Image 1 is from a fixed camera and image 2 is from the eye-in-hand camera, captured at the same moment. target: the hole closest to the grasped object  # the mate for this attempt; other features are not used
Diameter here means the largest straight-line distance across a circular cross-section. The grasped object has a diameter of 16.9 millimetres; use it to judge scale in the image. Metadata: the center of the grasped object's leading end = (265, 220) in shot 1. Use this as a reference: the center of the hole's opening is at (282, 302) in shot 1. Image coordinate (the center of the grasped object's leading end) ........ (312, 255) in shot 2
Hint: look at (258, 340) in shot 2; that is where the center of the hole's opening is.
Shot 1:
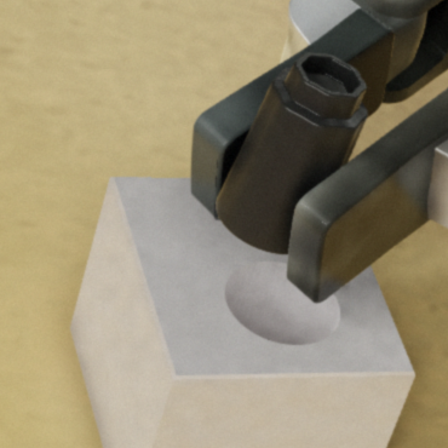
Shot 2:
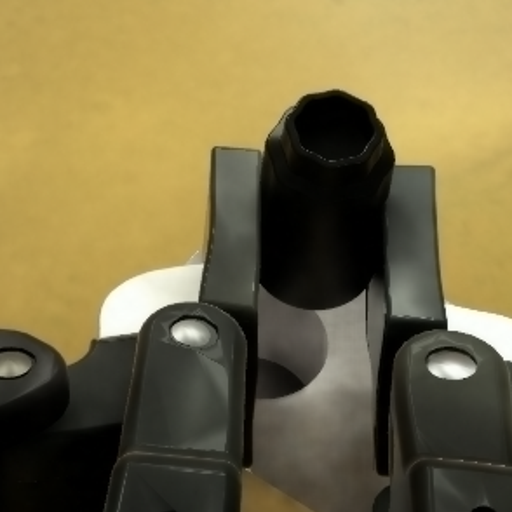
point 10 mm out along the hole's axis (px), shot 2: (265, 296)
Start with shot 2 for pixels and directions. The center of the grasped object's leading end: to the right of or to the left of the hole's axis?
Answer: right
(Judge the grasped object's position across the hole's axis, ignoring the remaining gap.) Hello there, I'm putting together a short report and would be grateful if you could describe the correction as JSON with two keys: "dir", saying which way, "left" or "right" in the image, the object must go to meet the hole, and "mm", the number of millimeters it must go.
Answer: {"dir": "left", "mm": 5.5}
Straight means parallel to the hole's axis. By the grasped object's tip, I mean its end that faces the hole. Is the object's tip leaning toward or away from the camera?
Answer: It's leaning away from the camera.
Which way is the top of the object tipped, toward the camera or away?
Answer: toward
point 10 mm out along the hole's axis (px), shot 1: (297, 258)
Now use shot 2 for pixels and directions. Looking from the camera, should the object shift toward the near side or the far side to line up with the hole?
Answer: Near side
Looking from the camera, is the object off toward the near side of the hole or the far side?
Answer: Far side
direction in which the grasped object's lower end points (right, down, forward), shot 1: [-0.31, 0.76, 0.57]
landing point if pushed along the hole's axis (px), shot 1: (243, 289)
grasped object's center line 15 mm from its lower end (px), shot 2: (323, 193)
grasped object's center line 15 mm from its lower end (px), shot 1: (298, 146)
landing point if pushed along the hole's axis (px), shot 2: (301, 323)
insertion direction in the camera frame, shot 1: [-0.21, 0.73, 0.65]
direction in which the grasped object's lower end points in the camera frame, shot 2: [-0.07, 0.58, 0.81]
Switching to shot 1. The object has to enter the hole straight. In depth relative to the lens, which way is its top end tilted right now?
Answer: Away from the lens
